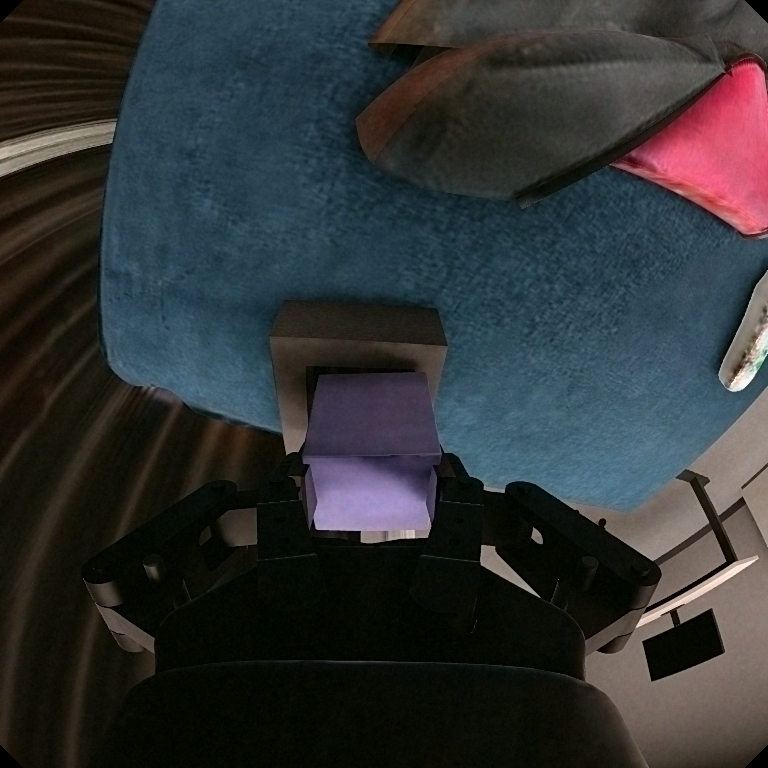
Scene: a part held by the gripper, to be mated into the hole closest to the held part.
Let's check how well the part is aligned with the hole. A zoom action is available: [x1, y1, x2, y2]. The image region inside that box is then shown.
[280, 320, 510, 550]
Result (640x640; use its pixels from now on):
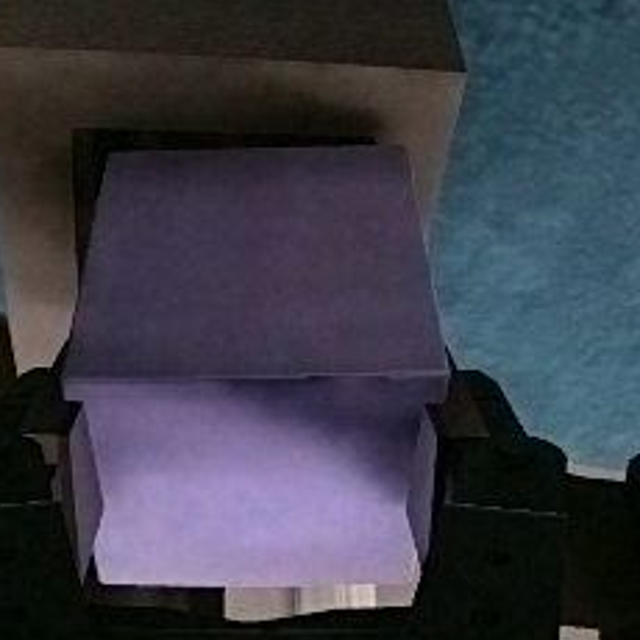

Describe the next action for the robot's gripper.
Tilt the part's tail end 5° to the far side, pivoting on its leading end. Turn it 4° clockwise, as seen from its tail end. Move the part 8 mm left and 4 mm to the far side. Then slide it straight in.

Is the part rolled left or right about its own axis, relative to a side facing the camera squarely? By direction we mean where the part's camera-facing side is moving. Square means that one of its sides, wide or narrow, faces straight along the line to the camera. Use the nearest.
left

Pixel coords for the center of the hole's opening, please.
x=214, y=243

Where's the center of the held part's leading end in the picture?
x=255, y=261

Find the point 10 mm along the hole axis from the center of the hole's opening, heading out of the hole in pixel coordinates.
x=212, y=281

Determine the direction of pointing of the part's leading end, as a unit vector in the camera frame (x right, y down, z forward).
[-0.01, -0.59, 0.81]

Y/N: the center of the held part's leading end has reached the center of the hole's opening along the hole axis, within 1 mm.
no

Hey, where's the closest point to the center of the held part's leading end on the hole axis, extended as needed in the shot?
x=212, y=274

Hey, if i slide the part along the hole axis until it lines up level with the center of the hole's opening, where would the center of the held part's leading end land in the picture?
x=255, y=230

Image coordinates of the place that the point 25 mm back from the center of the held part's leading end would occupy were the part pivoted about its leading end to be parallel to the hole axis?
x=254, y=370
